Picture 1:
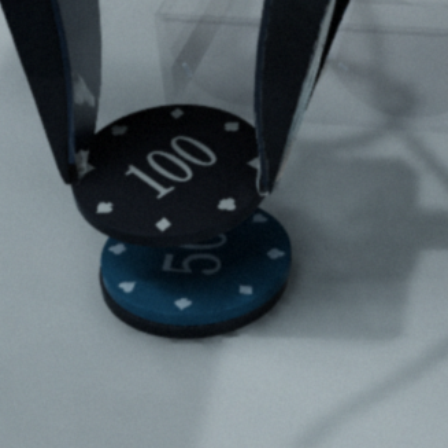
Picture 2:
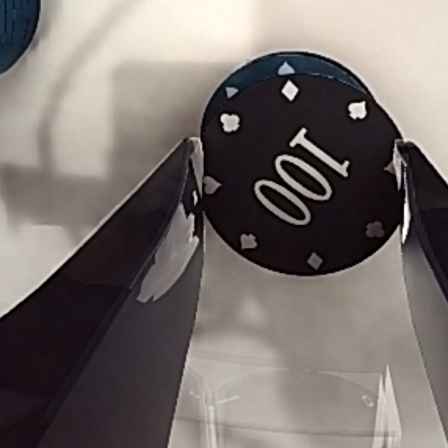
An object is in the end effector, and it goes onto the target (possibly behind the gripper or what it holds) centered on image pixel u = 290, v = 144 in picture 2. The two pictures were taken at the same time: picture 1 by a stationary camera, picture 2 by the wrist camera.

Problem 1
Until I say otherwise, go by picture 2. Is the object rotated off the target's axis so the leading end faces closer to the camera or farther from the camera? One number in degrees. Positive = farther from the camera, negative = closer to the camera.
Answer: 7

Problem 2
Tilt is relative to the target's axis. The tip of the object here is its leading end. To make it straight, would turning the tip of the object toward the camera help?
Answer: Yes

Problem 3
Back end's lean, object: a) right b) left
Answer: b

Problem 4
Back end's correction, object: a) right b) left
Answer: a

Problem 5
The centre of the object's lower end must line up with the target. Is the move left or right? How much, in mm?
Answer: Left, 3 mm

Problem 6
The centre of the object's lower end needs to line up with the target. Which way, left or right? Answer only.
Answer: Left
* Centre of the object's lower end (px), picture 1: [172, 177]
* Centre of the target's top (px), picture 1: [195, 250]
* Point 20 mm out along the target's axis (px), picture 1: [187, 167]
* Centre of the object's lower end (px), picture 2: [303, 175]
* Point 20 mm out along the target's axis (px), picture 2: [282, 176]
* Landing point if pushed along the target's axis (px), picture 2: [307, 147]
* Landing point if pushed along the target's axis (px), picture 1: [179, 247]

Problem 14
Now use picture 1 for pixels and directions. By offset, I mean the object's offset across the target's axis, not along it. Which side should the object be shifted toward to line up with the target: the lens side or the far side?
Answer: the lens side

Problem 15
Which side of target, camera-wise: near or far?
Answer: Far.
